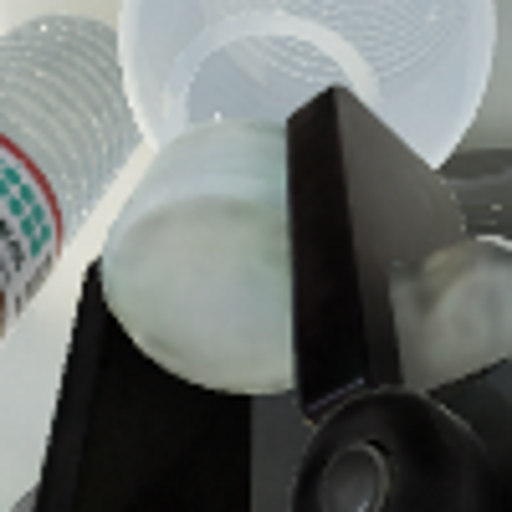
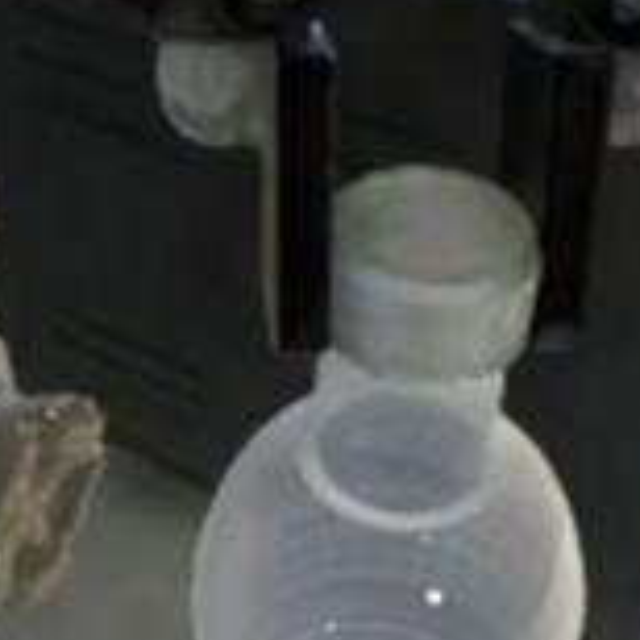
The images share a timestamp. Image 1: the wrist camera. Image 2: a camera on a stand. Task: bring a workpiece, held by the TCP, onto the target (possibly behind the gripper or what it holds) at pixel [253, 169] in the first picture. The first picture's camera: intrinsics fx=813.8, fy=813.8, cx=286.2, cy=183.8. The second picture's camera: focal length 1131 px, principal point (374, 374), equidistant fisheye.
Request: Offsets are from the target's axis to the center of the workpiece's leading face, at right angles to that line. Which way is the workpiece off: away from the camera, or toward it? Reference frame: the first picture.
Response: away
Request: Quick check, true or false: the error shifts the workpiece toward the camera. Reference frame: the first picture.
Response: False
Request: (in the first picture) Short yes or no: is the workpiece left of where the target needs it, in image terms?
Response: No
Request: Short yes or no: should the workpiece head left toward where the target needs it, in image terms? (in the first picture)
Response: Yes
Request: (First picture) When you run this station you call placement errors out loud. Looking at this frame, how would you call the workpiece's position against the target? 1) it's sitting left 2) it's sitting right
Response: 2
